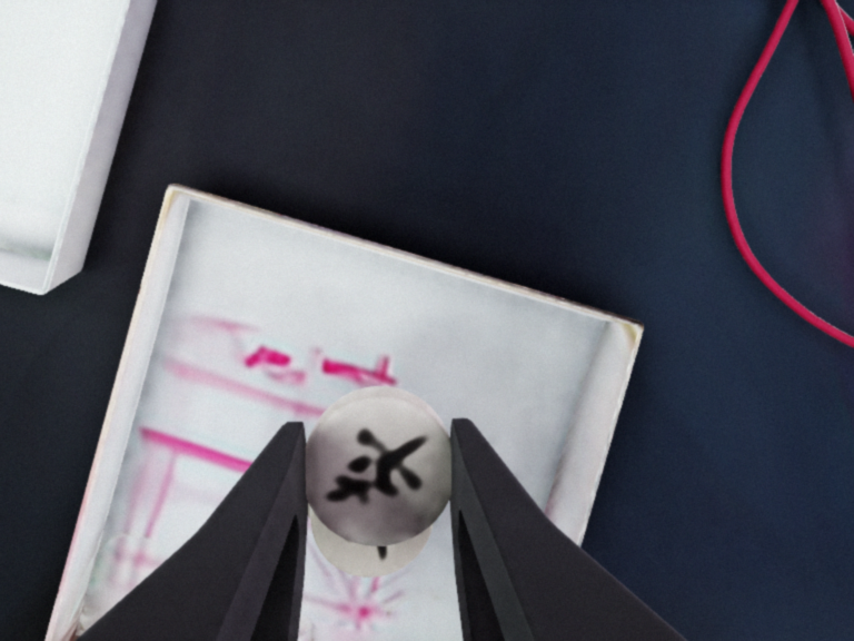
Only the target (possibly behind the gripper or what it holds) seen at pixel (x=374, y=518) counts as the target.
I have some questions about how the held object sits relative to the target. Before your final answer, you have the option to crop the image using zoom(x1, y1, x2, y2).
zoom(150, 221, 570, 641)
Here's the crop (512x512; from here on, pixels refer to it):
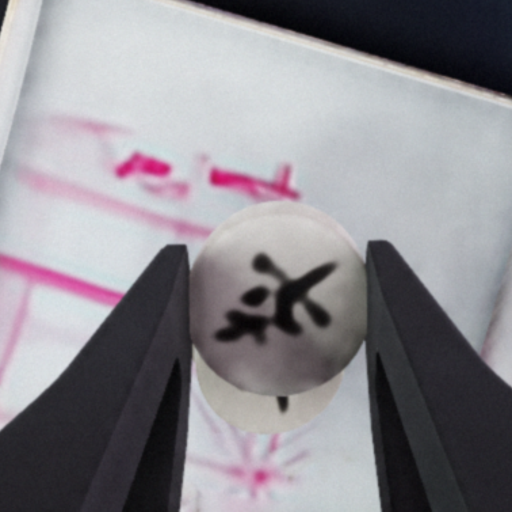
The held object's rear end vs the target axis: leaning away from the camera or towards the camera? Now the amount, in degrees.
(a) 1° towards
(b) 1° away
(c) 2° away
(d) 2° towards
d
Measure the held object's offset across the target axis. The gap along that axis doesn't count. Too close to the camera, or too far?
Too close.
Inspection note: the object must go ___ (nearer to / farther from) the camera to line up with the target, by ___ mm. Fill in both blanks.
Farther from, 17.5 mm
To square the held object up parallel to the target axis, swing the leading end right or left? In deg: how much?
6° left
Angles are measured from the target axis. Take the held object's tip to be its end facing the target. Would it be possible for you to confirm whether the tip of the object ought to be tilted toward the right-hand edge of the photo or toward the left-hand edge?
It ought to be tilted toward the left-hand edge.
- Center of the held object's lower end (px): (279, 285)
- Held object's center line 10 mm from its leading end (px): (279, 305)
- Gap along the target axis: 15.2 mm
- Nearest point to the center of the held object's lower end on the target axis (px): (283, 400)
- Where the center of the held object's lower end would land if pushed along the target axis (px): (270, 260)
